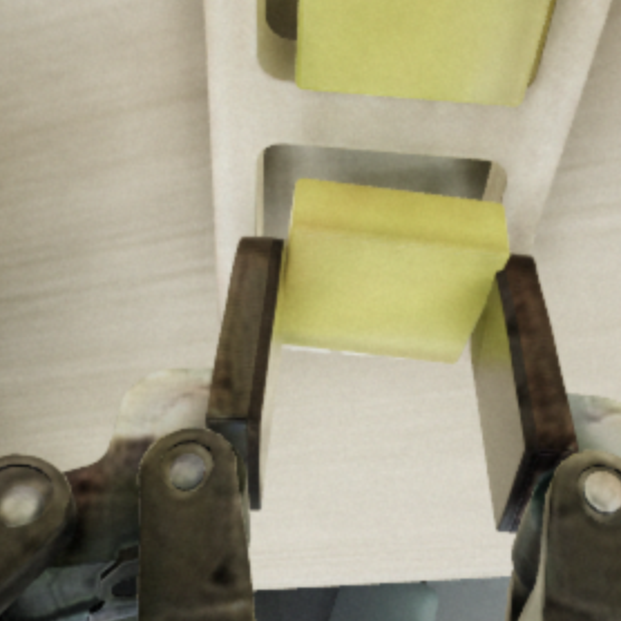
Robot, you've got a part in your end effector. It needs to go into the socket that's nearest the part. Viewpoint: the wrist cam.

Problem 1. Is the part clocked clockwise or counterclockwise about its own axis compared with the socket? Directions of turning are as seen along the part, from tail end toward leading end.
Clockwise

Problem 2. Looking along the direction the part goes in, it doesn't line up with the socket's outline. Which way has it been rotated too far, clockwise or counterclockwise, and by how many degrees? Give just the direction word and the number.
clockwise 4

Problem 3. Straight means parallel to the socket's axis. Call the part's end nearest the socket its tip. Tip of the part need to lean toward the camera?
No

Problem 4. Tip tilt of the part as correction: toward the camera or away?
As correction, the tip should be tilted 7° away from the camera.

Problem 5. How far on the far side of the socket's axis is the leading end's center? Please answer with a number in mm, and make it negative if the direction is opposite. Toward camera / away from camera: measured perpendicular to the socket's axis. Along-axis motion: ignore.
-0.5

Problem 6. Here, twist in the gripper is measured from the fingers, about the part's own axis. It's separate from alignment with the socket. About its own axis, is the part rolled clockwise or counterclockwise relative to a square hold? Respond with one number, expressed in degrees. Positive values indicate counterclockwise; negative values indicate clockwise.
-6
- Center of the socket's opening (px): (370, 243)
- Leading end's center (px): (382, 251)
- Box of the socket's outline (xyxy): [255, 141, 511, 327]
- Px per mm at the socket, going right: 5.9
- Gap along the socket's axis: 2.4 mm
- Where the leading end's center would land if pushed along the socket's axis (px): (382, 241)
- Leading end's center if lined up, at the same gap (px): (370, 252)
